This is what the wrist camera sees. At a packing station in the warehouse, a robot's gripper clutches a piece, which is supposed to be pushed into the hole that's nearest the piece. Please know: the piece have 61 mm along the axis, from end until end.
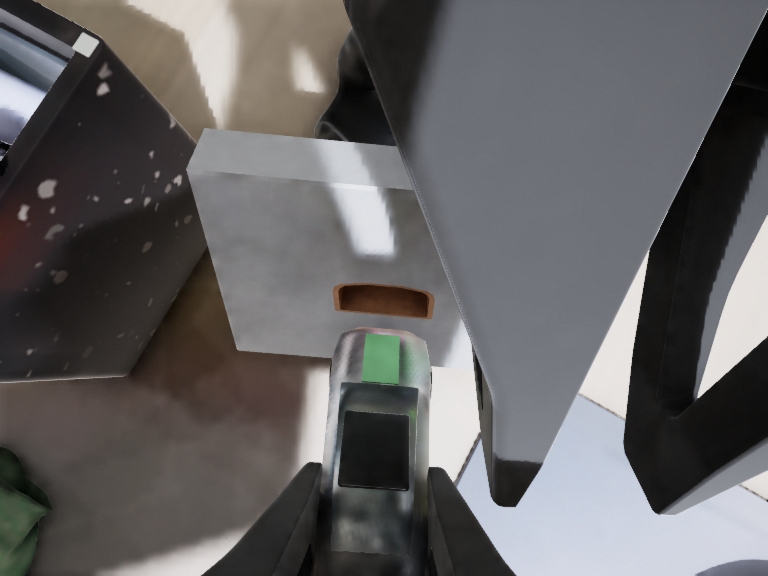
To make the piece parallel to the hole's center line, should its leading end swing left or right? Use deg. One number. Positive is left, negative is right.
0
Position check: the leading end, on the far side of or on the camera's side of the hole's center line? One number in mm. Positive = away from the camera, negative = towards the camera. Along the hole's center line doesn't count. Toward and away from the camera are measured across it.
-4.2
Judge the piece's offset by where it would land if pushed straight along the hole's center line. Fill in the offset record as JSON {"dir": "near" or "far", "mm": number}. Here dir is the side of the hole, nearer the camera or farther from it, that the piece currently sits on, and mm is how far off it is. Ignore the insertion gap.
{"dir": "near", "mm": 4.2}
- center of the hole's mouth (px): (384, 300)
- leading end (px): (383, 332)
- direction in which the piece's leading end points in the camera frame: [0.05, -0.77, 0.64]
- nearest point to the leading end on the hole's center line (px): (382, 341)
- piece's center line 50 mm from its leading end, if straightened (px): (371, 548)
